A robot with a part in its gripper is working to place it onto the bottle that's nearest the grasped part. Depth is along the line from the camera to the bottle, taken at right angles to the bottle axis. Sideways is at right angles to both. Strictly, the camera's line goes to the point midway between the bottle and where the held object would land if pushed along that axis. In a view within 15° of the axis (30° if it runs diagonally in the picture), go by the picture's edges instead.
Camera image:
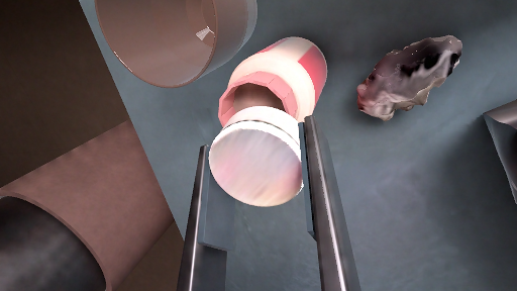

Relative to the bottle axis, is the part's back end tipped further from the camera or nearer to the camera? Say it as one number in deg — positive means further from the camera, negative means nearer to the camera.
0
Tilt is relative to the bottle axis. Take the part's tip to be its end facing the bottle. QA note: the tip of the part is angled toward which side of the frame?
Left
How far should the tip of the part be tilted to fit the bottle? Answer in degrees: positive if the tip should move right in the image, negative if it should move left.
+6°
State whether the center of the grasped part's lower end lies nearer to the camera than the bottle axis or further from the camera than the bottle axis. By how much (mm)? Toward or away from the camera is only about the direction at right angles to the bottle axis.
Further, 6.6 mm
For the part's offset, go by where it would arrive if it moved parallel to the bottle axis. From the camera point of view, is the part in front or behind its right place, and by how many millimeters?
Behind, 6.6 mm
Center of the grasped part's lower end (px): (265, 146)
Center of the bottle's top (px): (253, 117)
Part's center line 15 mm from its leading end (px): (257, 164)
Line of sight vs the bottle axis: 30°
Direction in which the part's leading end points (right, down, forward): [0.23, -0.52, 0.82]
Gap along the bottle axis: 3.0 mm
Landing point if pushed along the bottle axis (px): (267, 143)
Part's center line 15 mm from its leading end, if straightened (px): (254, 162)
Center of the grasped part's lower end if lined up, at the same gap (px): (250, 119)
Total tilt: 6°
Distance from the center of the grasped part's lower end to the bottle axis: 14.0 mm
